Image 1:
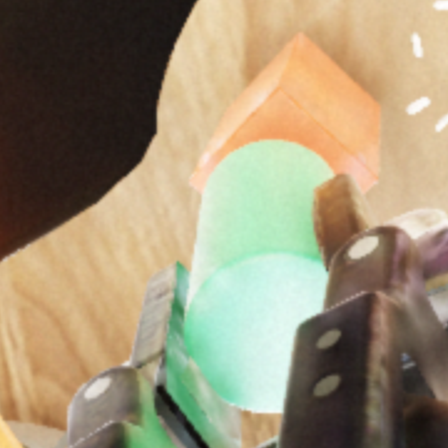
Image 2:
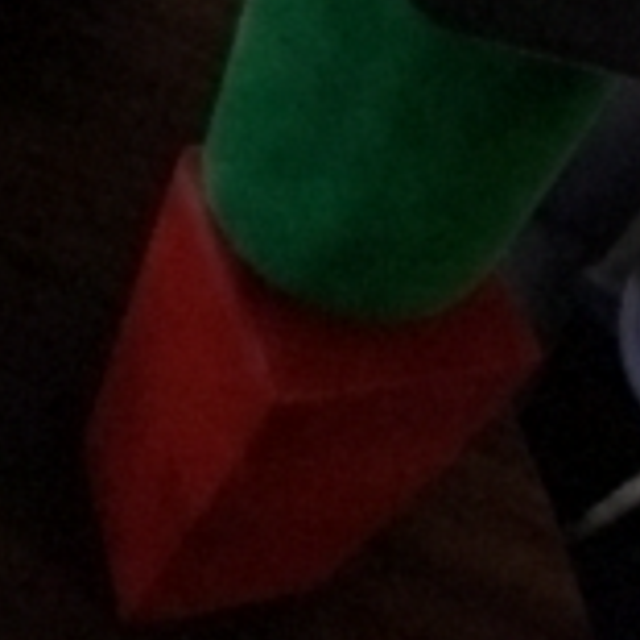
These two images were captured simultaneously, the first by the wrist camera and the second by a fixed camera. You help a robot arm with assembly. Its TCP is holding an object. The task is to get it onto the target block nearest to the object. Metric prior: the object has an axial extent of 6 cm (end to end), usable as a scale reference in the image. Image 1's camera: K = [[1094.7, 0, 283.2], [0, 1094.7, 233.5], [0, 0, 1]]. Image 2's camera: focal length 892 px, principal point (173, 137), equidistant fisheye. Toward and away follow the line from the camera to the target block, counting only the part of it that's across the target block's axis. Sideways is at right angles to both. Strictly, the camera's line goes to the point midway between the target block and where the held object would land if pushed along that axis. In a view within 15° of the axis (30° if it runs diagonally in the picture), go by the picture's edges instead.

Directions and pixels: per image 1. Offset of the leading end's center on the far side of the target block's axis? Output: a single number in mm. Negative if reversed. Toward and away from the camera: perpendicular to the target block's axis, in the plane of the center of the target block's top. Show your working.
Image 1: leading end at (271, 204), target block at (282, 181)
Image 2: leading end at (354, 189), target block at (365, 251)
Let g be the gap along the axis, d the offset away from image 1's camera, and s the offset to the right in image 1
s ≈ -0.8 mm
In image 1 it looks 5.2 mm out along the axis: 0.32 g + 0.95 d + 0.01 s = 5.2
In image 2 it looks 4.3 mm out along the axis: 0.74 g + 0.19 d - 0.64 s = 4.3
Solving: g = 4.1 mm, d = 4.1 mm
So: 4.1
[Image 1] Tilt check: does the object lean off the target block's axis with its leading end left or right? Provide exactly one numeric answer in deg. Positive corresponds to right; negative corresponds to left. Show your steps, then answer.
Leading end at (271, 204)
50 mm back along its center line: (278, 313)
If it were straight, that would be at (242, 305)
The difference has a component of 36.6 px right
At about 6.09 px/mm, that's 36.6 / 6.09 = 6.0 mm
Its tail end leans asin(6.0 / 50) = 7° that way, so its leading end points left
So: -7
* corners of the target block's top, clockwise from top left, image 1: (278, 85), (380, 180), (286, 271), (186, 182)
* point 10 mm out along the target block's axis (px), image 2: (409, 175)
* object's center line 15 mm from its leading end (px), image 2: (408, 70)
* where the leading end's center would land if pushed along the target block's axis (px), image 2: (338, 218)
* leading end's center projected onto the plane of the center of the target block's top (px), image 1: (273, 198)
